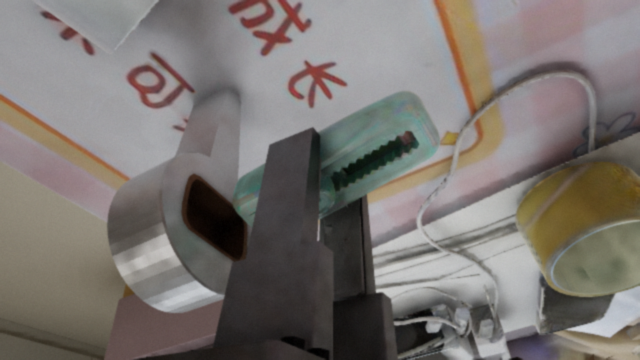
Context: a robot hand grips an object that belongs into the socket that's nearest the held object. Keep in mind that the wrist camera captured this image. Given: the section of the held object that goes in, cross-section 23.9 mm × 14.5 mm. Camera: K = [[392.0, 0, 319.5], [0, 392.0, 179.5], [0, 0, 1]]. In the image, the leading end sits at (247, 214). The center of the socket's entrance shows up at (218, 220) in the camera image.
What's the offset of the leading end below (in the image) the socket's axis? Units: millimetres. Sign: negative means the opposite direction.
2.3
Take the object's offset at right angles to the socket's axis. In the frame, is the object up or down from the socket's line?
It's down from the line in the frame.
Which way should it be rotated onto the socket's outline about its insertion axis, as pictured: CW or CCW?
CCW
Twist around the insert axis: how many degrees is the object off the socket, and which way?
8.5°, clockwise
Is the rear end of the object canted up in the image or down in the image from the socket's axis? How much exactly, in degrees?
5.1 degrees up
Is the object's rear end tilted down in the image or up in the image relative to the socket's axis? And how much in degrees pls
5.1 degrees up
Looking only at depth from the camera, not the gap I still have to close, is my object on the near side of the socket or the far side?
It's on the far side.
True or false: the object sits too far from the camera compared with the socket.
True
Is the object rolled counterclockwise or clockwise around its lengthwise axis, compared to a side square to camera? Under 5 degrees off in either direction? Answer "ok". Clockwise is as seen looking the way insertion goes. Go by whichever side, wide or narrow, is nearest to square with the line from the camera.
Counterclockwise
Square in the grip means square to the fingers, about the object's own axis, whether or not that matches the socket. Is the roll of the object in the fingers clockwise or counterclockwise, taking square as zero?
Clockwise
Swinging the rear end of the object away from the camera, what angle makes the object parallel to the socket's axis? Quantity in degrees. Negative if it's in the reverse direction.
1.1
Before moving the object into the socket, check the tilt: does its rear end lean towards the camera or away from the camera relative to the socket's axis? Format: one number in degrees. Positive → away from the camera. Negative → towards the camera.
-1.1
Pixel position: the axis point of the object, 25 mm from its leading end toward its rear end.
(305, 183)
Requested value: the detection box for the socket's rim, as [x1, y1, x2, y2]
[186, 179, 244, 259]
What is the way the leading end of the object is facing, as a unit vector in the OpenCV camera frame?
[-0.84, 0.45, 0.32]
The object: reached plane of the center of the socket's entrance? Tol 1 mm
No
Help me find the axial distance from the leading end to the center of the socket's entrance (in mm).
7.5
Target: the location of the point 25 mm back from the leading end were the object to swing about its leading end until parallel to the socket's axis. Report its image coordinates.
(309, 189)
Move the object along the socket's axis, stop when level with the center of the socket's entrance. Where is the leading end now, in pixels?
(230, 222)
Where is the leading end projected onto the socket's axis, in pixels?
(236, 212)
